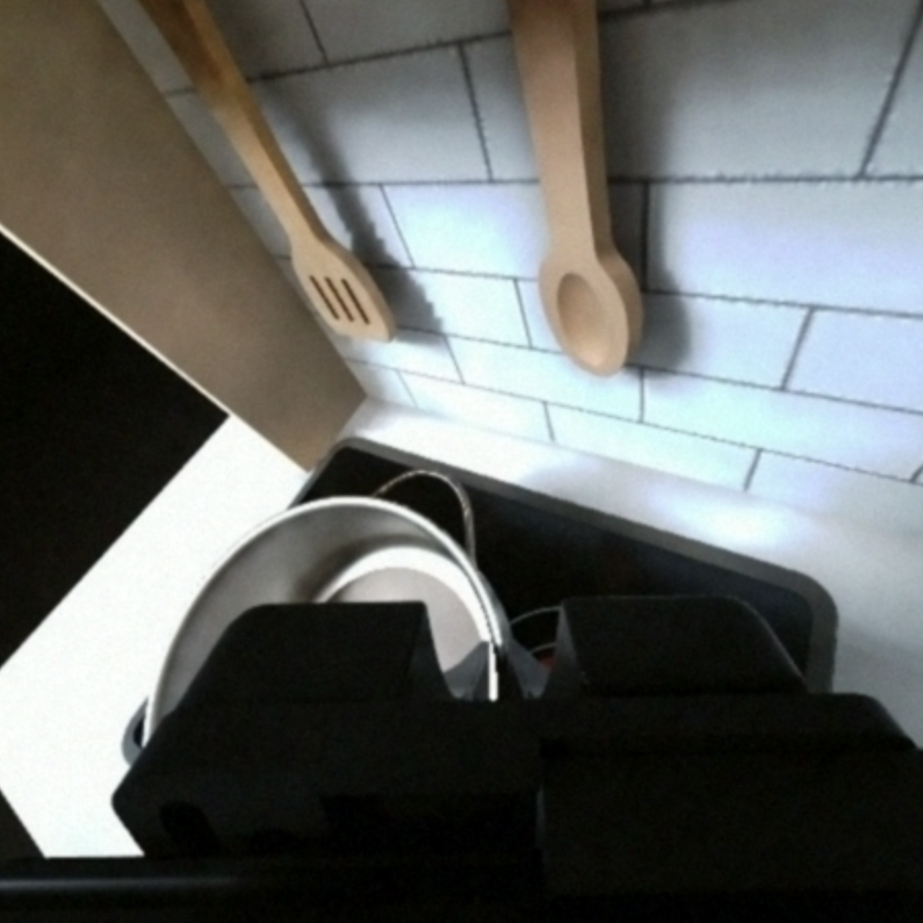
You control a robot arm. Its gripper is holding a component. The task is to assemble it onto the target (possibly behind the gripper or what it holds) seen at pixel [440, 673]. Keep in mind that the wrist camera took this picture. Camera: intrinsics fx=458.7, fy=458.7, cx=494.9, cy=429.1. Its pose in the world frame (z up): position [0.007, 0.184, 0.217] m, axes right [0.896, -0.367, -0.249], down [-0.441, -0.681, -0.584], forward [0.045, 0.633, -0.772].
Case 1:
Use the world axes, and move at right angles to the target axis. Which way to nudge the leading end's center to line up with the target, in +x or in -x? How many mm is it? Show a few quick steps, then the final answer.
Move down in the image ≈ -8.2 mm, along [-0.70, -0.72, 0.00]
Move away from the camera ≈ -13.5 mm, along [-0.72, 0.70, 0.00]
x: -8.2 × -0.7 + -13.5 × -0.72 = 15.5 mm
So: +x, 15.5 mm
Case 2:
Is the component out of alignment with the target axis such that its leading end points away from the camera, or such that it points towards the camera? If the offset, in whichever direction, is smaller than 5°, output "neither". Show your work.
Leading end at (386, 673)
10 mm back along its center line: (375, 675)
If it were straight, that would be at (375, 668)
The difference has a component of 2.6 px towards the camera
At about 2.24 px/mm, that's 2.6 / 2.24 = 1.2 mm
Its back end leans asin(1.2 / 10) = 7° that way, so its leading end points away from the camera
So: Away
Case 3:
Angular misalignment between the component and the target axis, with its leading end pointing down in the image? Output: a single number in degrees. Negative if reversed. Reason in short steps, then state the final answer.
Leading end at (386, 673)
10 mm back along its center line: (375, 675)
If it were straight, that would be at (375, 668)
The difference has a component of 6.0 px down in the image
At about 2.97 px/mm, that's 6.0 / 2.97 = 2.0 mm
Its back end leans asin(2.0 / 10) = 12° that way, so its leading end points up in the image
So: -12
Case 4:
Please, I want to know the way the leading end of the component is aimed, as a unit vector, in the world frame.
[0.06, 0.23, -0.97]
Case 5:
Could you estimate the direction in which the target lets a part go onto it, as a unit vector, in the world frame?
[0.00, 0.00, -1.00]
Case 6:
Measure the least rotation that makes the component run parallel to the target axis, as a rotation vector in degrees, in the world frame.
[-13, 3, 0]
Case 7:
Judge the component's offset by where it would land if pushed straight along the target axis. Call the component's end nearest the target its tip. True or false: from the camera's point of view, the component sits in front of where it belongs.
False
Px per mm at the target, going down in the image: 2.6
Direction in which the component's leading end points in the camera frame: [0.21, 0.39, 0.90]
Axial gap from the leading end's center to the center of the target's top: 20.8 mm
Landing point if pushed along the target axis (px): (406, 681)
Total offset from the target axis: 15.8 mm
